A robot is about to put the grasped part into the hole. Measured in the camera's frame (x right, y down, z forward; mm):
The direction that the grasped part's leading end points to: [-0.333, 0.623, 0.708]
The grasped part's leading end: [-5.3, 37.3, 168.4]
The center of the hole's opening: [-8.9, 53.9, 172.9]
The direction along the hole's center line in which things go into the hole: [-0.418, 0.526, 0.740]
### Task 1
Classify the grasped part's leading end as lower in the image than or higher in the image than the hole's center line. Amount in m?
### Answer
Higher, 0.011 m
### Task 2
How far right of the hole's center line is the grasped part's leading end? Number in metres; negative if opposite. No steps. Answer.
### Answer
-0.002
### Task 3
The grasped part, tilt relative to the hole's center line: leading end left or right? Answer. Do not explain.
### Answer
Right
